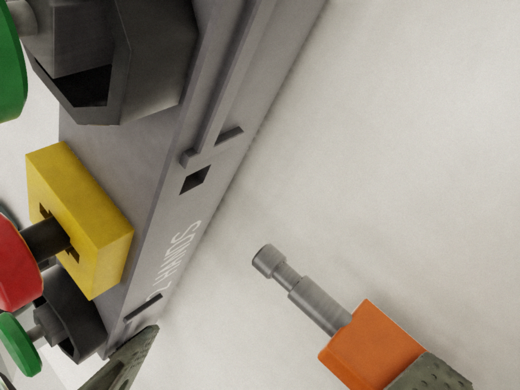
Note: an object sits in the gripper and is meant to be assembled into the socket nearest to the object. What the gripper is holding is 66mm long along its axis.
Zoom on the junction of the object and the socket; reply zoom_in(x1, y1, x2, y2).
zoom_in(140, 100, 420, 380)
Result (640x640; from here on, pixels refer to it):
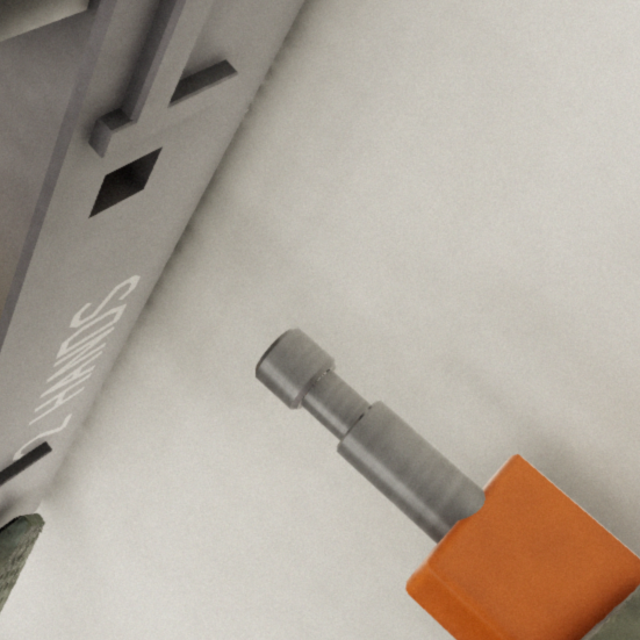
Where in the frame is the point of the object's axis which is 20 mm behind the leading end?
(402, 464)
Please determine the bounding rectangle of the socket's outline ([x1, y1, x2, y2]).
[88, 145, 162, 218]
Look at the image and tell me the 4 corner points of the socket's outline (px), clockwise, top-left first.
(105, 175), (162, 145), (143, 188), (88, 218)
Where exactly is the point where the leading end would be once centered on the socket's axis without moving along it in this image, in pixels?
(273, 351)
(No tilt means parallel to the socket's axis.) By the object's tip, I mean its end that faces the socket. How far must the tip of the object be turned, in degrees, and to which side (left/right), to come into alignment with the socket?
6 degrees, right
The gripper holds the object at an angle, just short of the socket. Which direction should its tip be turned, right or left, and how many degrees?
Right, 6 degrees
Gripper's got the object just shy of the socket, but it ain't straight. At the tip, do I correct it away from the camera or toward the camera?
Toward
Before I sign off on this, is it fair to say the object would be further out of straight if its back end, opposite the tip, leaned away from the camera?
No
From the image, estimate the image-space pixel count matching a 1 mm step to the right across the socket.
7.9
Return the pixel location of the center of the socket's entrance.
(125, 182)
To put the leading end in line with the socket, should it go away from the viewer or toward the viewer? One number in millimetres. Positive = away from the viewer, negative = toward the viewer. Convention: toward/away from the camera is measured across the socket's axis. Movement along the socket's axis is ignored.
0
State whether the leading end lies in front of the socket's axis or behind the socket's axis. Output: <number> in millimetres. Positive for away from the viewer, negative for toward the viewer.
0
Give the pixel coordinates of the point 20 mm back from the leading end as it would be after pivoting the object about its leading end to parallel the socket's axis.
(388, 478)
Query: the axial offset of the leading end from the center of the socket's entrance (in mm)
29 mm
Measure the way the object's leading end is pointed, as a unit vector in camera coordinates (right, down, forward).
[-0.73, -0.62, 0.29]
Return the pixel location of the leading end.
(274, 349)
